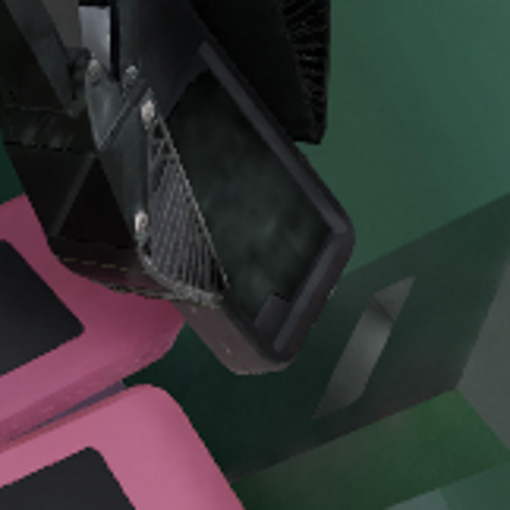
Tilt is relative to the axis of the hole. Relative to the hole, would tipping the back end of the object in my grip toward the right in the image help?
No
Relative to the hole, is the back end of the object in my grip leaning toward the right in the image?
Yes
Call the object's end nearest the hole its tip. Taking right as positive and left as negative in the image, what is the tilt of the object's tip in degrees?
-2°
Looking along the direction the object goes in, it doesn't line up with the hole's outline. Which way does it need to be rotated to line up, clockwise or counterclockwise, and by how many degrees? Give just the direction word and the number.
counterclockwise 12
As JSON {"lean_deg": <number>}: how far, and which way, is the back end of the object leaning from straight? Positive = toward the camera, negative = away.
{"lean_deg": 10}
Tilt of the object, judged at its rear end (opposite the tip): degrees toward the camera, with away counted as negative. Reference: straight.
10°
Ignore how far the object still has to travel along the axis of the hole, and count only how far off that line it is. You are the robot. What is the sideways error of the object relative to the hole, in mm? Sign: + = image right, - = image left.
-6.0 mm
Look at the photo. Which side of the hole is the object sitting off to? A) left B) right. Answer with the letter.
A
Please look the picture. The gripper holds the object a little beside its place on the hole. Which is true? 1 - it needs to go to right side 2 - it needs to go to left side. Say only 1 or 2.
1
